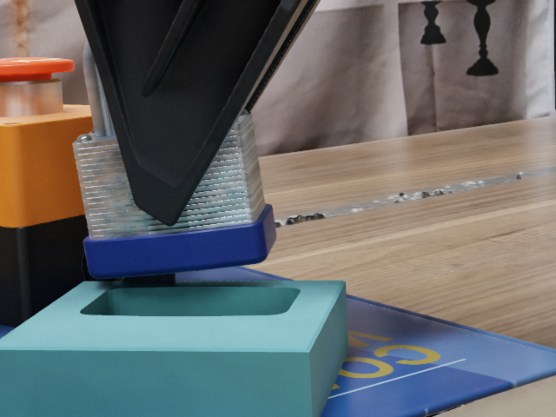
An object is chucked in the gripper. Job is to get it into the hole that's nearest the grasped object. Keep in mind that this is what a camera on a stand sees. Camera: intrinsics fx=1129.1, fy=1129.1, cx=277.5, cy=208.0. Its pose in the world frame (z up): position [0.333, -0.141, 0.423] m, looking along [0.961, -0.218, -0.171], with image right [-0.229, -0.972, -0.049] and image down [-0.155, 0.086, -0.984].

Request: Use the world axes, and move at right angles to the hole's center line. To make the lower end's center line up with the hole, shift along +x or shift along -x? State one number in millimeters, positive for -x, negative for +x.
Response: 25
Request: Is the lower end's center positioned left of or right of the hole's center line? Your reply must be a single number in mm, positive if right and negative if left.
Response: -1
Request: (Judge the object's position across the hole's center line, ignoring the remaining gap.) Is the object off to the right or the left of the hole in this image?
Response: The left
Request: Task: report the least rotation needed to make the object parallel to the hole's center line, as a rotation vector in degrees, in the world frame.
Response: [6, 2, 0]
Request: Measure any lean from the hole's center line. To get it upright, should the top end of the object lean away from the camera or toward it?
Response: away
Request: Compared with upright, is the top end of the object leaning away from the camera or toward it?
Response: toward
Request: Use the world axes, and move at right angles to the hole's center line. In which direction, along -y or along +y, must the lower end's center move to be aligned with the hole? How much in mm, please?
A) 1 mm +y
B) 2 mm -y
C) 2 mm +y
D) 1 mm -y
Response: C
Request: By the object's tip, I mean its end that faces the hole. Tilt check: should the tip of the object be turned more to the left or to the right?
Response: left
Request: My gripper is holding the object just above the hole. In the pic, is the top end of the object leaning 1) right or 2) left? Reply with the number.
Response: 2
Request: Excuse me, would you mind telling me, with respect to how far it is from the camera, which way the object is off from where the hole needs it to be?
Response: Too far from the camera
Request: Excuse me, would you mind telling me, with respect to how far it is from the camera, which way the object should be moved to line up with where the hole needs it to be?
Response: Nearer the camera
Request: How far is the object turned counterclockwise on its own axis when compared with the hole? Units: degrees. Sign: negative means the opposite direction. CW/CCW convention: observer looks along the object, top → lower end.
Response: 2.0
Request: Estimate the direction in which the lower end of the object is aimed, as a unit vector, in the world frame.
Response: [0.03, -0.10, -0.99]
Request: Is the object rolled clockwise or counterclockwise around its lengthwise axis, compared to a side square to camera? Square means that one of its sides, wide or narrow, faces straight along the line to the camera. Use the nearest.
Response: Clockwise
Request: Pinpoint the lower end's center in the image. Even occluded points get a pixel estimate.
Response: [185, 261]
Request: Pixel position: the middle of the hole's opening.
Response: [192, 300]
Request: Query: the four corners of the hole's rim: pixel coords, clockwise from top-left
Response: [72, 316], [111, 287], [303, 286], [284, 316]
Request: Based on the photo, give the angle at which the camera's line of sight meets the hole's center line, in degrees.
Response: 75.8
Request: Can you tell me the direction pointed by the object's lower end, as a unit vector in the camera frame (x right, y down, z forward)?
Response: [0.14, 0.96, 0.22]
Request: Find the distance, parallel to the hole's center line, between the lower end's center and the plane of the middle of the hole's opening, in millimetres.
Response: 5 mm
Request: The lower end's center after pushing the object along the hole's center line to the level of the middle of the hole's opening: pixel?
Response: [186, 279]
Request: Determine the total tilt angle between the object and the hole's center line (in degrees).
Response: 6.2
